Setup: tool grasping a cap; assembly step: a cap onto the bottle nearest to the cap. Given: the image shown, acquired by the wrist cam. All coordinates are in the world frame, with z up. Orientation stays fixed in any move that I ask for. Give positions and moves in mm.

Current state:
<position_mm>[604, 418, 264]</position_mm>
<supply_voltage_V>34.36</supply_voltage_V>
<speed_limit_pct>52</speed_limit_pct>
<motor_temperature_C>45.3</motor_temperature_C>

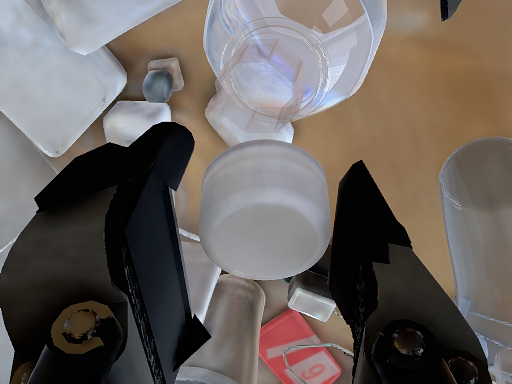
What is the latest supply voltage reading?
34.36 V
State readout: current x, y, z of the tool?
[604, 418, 264]
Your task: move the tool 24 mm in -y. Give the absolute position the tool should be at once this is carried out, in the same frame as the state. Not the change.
[604, 394, 264]
